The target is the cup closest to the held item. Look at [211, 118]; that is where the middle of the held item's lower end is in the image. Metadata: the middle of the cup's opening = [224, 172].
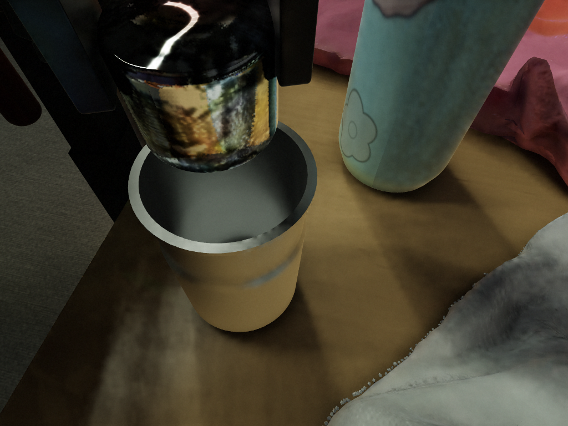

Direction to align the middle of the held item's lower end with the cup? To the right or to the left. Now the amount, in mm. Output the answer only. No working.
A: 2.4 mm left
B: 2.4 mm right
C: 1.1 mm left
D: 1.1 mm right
D
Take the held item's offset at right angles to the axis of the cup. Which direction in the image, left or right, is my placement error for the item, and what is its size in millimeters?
Left, 1.1 mm
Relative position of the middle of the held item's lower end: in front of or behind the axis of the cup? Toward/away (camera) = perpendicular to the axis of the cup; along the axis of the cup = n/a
behind
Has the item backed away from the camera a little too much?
Yes
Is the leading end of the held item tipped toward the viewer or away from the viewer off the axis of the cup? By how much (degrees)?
6° away
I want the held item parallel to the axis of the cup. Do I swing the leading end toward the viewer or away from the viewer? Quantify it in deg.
6° toward
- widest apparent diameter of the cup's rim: 170 px
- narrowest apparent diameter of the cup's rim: 126 px
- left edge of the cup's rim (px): [138, 185]
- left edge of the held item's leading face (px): [142, 129]
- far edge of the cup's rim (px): [214, 117]
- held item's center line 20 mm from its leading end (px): [195, 56]
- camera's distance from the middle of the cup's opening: 11.2 cm
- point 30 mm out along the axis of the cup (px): [210, 89]
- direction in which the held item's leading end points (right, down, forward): [-0.01, 0.48, 0.88]
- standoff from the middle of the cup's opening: 16.9 mm
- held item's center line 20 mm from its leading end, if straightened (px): [198, 50]
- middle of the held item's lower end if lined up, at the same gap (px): [217, 130]
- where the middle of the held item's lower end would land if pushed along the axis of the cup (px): [218, 160]
